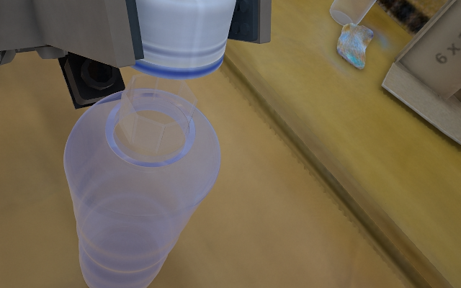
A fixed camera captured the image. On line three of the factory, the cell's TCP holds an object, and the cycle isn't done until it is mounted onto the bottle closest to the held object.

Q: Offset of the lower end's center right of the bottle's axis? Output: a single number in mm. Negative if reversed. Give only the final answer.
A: -1.5
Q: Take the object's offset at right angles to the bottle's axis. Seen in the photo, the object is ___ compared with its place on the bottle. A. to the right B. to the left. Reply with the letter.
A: B
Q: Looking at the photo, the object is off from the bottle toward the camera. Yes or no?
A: Yes
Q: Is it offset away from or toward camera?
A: Toward
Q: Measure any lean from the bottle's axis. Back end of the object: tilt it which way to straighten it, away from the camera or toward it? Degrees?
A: Toward the camera, 8.4°
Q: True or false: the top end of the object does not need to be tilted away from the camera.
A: True
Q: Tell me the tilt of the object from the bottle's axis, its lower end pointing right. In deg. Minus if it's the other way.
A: 6.4
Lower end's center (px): (169,47)
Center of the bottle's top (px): (161,97)
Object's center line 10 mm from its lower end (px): (172,15)
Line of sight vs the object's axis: 60.2°
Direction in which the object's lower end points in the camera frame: [-0.23, 0.68, 0.69]
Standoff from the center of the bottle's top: 26.1 mm
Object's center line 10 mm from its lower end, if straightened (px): (175,19)
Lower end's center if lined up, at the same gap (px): (175,41)
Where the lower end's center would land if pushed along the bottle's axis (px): (156,102)
